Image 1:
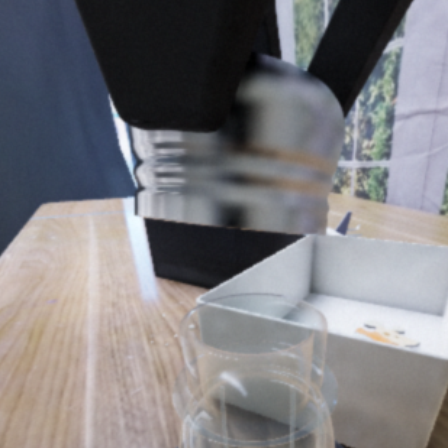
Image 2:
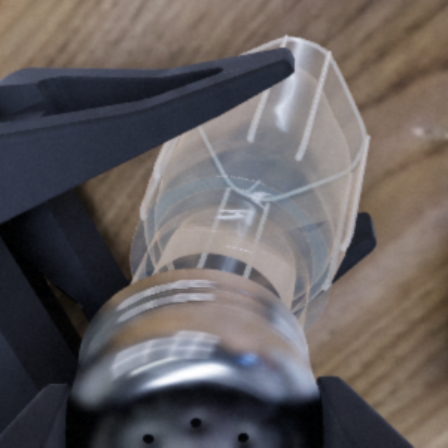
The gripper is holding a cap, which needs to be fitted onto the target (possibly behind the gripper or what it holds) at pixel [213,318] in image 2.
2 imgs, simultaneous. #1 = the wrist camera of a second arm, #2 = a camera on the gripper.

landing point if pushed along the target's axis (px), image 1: (238, 316)
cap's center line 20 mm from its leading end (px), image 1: (241, 91)
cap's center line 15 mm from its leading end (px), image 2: (195, 440)
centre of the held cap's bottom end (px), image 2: (194, 366)
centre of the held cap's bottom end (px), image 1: (233, 225)
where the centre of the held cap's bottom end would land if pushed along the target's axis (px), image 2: (216, 299)
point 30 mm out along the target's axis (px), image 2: (171, 443)
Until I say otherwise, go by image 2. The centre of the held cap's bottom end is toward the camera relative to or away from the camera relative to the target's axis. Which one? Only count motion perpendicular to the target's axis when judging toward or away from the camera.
toward
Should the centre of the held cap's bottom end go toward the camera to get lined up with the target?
no
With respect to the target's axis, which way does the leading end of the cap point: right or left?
left
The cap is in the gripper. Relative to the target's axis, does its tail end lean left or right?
right
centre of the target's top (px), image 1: (253, 321)
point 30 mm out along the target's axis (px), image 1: (248, 148)
